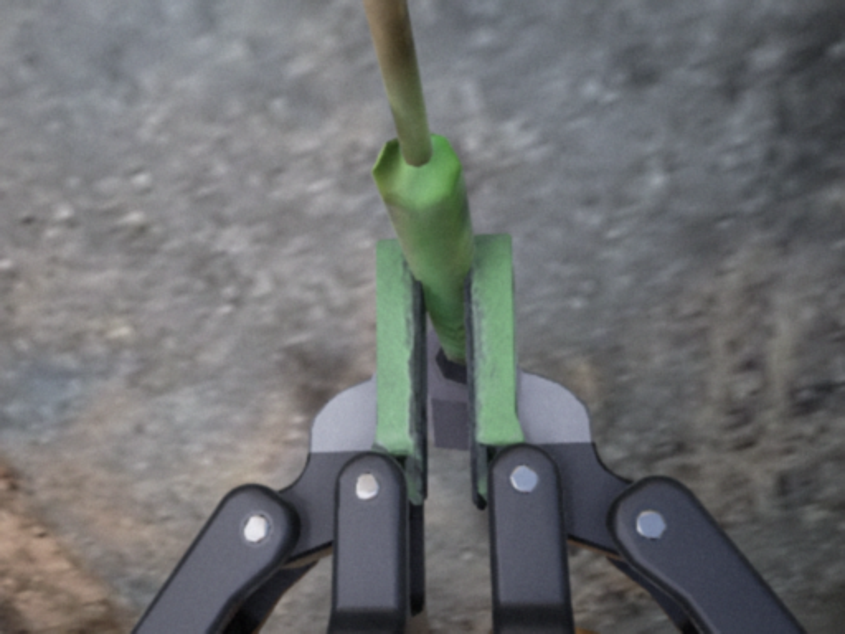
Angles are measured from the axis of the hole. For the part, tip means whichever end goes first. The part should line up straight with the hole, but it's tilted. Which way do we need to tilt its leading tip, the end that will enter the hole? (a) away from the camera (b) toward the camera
b

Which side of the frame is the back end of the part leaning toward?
Left

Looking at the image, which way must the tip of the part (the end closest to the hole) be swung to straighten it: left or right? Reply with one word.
left

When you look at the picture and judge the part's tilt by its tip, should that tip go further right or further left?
The tip should go further left.

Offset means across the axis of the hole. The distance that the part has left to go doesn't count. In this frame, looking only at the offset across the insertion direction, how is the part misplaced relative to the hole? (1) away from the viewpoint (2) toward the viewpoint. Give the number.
1

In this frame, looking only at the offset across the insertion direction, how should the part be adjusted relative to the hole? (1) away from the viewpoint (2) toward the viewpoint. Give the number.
2

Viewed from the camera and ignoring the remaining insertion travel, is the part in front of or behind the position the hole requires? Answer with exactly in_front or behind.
behind
